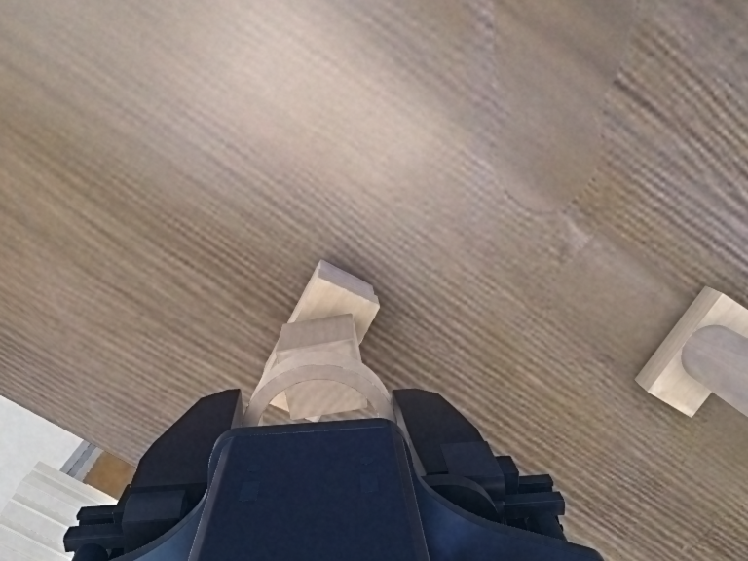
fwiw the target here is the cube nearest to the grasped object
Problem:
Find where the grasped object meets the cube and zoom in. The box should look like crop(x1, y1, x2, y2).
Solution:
crop(150, 180, 490, 520)
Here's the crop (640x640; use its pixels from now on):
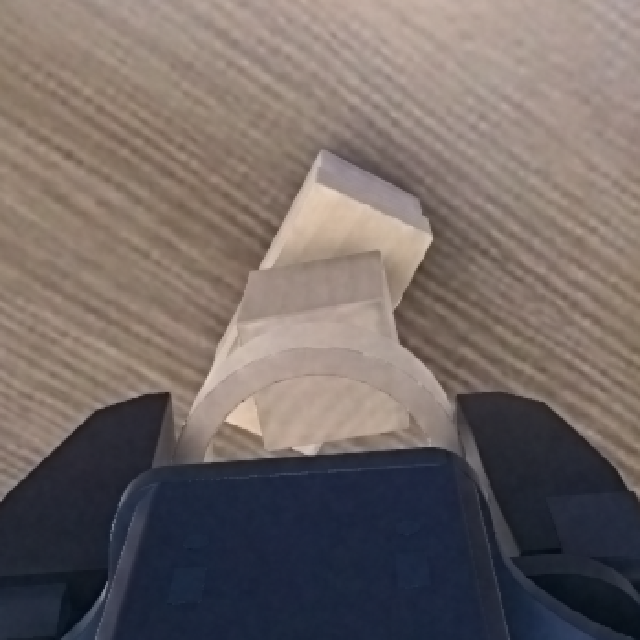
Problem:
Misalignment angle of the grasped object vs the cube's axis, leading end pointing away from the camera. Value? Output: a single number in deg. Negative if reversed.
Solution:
8
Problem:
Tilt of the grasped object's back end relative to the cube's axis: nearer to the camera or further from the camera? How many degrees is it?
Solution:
nearer, 8°
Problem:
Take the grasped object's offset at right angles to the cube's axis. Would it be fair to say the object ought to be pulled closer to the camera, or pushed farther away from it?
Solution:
pushed
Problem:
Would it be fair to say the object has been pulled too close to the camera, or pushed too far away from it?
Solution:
pulled
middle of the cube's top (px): x=323, y=377
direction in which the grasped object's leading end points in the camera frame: [-0.07, -0.11, 0.99]
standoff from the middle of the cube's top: 49 mm
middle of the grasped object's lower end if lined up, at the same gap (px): x=316, y=508
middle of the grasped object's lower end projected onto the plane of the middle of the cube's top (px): x=328, y=333
